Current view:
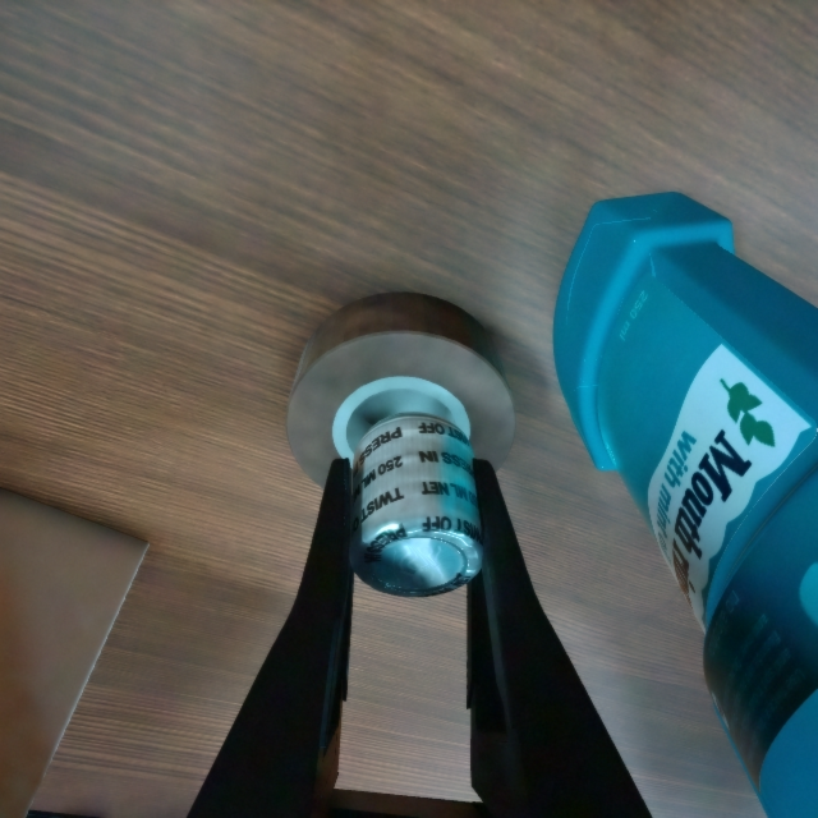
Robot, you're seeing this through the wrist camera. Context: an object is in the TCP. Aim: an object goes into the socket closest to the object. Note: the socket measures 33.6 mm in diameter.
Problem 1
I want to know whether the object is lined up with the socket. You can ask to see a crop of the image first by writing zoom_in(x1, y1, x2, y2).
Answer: zoom_in(280, 250, 660, 630)
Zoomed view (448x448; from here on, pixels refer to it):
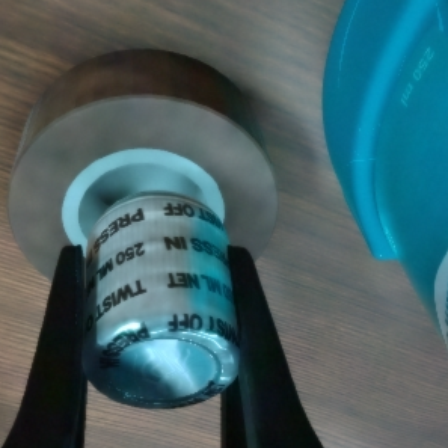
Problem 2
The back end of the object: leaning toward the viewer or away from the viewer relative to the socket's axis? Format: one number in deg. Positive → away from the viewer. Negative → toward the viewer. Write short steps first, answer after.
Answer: If it were straight, the object would be seen about 41° from end-on
It's seen about 45° from end-on
Its back end leans 45 - 41 = 4° away from the viewer, so its leading end points toward the viewer
Answer: 4
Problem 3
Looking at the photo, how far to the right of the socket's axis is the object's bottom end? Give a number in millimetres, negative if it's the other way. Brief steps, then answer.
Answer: Leading end at [157, 236], socket at [143, 217]
Gap along the axis ≈ 13.1 mm
Pushed straight in, it lands at [156, 202]
Its miss has a component of 12.9 px to the right
Scale that way ≈ 3.89 px/mm
Offset = 12.9 / 3.89 = 3.3 mm
Answer: 3.3
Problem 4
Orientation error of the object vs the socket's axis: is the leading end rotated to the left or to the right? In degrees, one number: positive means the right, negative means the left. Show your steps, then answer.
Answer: Leading end at [157, 236]
30 mm back along its center line: [161, 343]
If it were straight, that would be at [161, 335]
The difference has a component of 0.1 px to the right
At about 5.02 px/mm, that's 0.1 / 5.02 = 0.0 mm
Its back end leans asin(0.0 / 30) = 0° that way
Answer: 0
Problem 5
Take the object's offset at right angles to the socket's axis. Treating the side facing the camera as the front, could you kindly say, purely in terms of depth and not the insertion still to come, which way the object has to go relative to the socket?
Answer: Toward the back
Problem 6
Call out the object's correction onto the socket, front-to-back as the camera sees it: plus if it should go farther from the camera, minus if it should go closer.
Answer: +4.6 mm
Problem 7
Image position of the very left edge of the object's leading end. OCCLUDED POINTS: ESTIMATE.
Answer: [91, 238]
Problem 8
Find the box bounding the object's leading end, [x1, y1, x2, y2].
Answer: [92, 187, 222, 279]
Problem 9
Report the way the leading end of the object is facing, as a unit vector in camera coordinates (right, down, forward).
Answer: [-0.02, -0.65, 0.76]
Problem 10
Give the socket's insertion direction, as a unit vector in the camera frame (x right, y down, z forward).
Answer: [-0.02, -0.59, 0.81]
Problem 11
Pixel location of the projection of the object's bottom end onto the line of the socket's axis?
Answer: [143, 251]
